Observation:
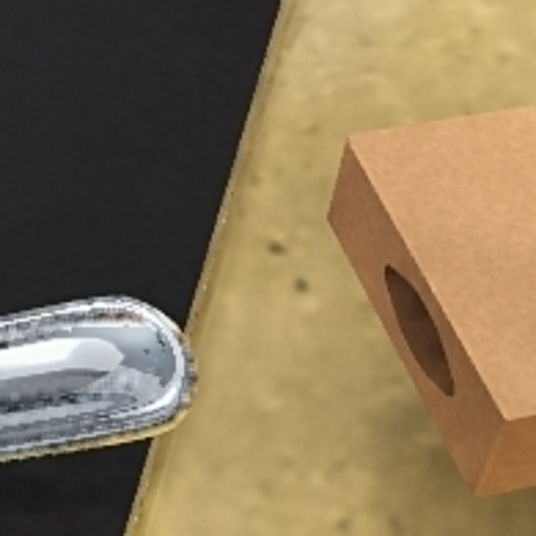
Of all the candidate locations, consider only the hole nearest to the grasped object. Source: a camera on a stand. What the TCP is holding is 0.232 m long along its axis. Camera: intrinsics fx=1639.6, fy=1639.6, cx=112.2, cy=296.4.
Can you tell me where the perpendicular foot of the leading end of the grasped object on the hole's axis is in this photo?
(181, 374)
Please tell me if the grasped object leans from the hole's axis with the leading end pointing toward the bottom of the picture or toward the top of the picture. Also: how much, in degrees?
0 deg
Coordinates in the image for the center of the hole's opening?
(418, 329)
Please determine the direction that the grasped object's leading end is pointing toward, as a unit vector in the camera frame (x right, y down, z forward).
[0.95, -0.17, 0.25]
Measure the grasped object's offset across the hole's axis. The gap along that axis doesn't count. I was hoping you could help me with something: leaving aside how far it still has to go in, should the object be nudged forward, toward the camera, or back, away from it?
back
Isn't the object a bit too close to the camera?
Yes
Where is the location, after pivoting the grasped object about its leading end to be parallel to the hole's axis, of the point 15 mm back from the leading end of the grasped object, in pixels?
(71, 375)
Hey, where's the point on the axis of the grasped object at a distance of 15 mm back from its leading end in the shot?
(71, 374)
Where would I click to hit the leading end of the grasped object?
(192, 352)
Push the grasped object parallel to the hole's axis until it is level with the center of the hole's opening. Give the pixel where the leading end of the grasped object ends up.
(436, 306)
